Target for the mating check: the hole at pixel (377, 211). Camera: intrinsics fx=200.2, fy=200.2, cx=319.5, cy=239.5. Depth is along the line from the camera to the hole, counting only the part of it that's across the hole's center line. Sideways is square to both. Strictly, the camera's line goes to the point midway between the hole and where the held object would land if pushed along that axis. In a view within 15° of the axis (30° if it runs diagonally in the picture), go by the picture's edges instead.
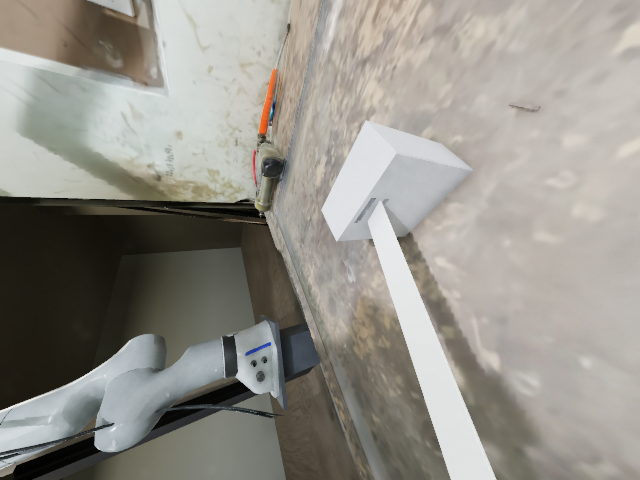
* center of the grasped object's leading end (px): (373, 211)
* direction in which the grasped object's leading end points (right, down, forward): [-0.09, -0.78, 0.62]
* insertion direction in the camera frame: [-0.34, -0.78, 0.52]
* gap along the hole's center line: 2.2 mm
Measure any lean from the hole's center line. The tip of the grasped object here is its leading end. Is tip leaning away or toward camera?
away
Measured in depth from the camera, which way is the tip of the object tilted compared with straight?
Away from the camera
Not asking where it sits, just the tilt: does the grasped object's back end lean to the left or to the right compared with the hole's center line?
left
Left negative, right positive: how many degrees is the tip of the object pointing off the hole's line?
10°
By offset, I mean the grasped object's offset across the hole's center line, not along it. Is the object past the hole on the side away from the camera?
No
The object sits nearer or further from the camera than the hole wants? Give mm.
Nearer, 6.0 mm.
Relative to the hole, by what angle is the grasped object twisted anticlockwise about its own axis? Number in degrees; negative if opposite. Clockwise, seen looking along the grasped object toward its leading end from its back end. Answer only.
8
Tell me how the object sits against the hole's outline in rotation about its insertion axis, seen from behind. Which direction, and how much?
Counterclockwise, 8 degrees
